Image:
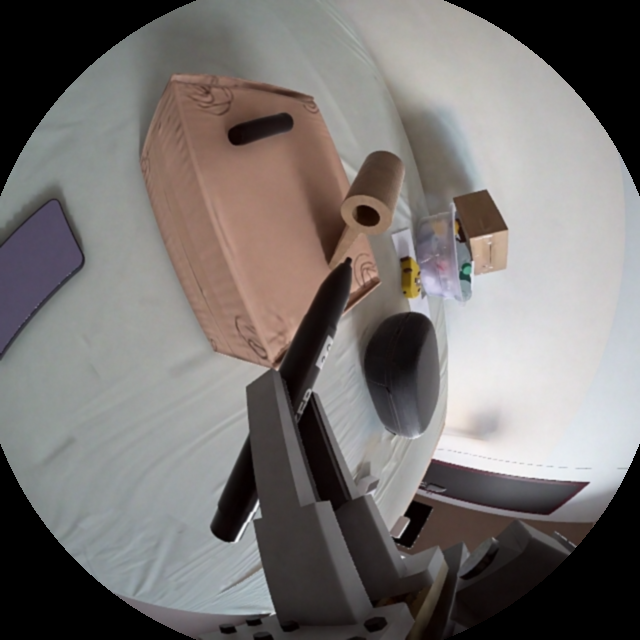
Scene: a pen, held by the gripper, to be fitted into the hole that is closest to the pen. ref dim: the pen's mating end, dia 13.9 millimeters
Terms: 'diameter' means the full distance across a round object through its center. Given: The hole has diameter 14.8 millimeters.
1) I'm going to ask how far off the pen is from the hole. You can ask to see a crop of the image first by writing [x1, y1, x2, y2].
[260, 140, 460, 340]
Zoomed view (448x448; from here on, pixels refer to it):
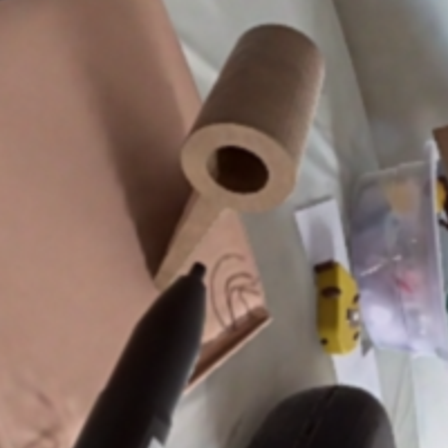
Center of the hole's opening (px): (237, 170)
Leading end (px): (201, 262)
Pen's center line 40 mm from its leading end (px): (130, 421)
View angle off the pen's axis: 51 degrees
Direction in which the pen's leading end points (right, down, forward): [0.38, -0.85, 0.37]
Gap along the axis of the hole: 23.1 mm
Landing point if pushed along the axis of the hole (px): (229, 192)
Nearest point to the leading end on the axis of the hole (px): (209, 241)
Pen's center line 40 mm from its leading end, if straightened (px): (136, 427)

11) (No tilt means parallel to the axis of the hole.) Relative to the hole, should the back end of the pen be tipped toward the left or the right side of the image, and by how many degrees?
Toward the right side, 2 degrees

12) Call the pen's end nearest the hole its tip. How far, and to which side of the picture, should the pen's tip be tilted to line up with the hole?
2° to the left

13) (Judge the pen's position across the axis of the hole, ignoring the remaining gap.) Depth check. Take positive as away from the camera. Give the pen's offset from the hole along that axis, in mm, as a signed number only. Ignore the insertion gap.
+7.9

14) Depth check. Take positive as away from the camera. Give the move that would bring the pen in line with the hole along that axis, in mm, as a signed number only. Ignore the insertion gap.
-7.9

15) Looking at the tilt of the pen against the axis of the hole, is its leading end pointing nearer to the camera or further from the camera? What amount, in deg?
Further, 3 degrees

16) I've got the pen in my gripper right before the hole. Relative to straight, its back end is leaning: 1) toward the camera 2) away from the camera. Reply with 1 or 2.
1
